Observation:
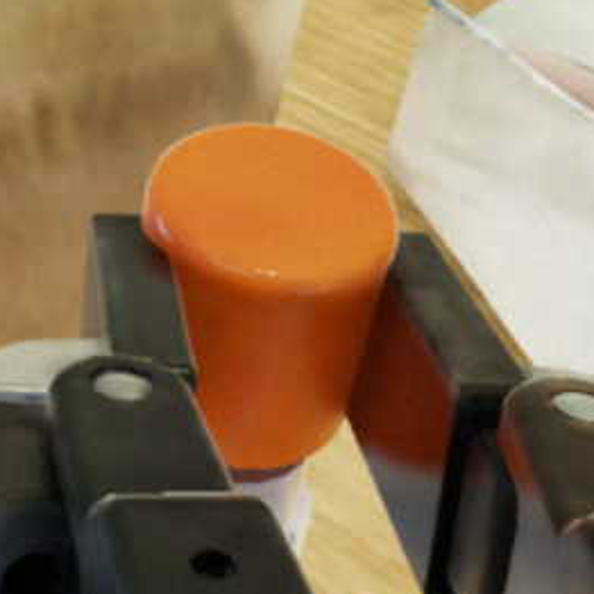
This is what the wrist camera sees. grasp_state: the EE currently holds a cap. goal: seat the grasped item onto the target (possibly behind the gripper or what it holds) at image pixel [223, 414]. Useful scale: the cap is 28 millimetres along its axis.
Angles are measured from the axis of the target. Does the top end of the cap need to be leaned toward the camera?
No
